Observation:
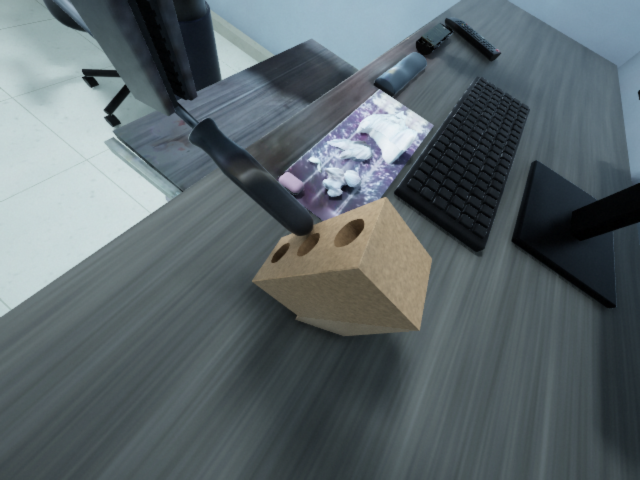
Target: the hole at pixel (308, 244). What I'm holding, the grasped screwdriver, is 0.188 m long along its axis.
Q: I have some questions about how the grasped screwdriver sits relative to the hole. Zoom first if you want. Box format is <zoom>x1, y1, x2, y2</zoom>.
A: <zoom>190, 160, 350, 320</zoom>
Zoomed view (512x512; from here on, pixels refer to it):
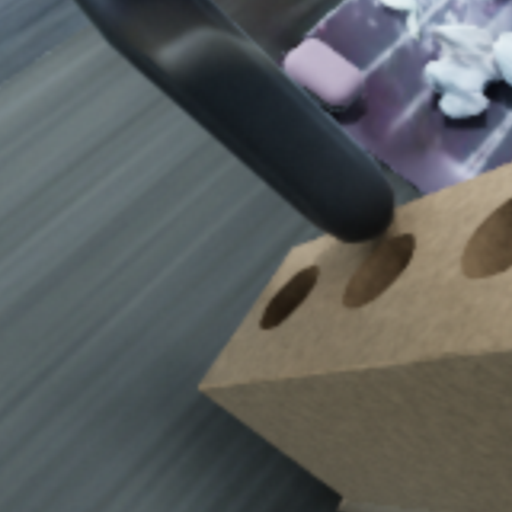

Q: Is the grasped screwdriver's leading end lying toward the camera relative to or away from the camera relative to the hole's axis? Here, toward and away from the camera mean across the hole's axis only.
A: away

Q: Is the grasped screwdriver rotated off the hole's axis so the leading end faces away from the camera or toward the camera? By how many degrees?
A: away, 1 degree

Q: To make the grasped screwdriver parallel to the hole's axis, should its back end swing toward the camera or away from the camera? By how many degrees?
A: away, 1 degree

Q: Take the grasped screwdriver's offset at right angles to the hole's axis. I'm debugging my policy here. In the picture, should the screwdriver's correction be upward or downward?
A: Downward

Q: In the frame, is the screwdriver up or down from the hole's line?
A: It's up from the line in the frame.

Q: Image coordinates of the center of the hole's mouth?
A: x=378, y=270

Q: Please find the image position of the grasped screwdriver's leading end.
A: x=382, y=229

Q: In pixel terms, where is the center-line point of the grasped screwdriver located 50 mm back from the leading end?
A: x=204, y=63

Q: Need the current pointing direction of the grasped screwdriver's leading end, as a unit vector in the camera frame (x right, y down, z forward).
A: [0.67, 0.62, 0.41]

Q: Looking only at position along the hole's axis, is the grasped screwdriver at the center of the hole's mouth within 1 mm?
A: yes

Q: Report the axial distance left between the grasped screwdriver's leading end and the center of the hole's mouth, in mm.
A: 0.4 mm

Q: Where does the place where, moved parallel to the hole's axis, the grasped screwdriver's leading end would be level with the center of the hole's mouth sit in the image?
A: x=384, y=230

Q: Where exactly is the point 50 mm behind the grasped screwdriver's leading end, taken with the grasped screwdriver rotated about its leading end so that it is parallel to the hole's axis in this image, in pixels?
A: x=209, y=57
